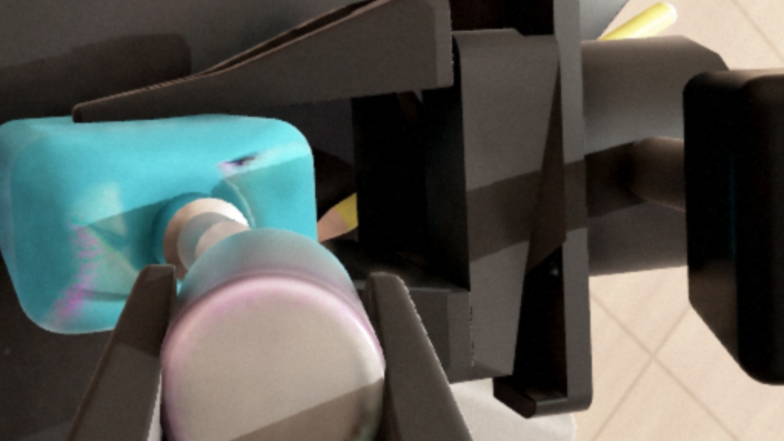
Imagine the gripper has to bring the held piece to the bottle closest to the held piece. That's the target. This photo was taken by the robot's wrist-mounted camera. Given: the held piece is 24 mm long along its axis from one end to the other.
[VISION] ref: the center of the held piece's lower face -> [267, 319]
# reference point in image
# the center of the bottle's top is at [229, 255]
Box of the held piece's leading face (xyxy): [174, 228, 359, 409]
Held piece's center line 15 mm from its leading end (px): [269, 360]
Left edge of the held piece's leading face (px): [174, 318]
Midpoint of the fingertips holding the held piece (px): [268, 293]
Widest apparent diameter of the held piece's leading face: 185 px
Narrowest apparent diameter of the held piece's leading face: 180 px
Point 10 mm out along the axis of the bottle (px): [251, 268]
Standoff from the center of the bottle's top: 26 mm
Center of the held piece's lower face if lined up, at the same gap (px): [294, 293]
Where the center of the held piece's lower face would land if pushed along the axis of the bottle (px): [206, 276]
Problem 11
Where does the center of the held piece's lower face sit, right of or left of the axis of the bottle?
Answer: Left
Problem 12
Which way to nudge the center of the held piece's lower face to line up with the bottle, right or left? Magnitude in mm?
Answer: 3 mm right
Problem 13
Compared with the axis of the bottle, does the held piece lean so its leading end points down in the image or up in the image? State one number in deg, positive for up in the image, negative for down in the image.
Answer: 2
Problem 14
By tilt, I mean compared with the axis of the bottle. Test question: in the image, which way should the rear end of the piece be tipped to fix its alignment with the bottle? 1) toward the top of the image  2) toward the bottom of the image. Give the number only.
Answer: 1
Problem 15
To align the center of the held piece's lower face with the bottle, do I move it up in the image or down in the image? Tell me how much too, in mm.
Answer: 3 mm up
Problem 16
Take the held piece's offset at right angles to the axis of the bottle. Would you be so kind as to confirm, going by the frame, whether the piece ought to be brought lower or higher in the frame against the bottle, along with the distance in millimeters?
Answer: Higher, 3 mm
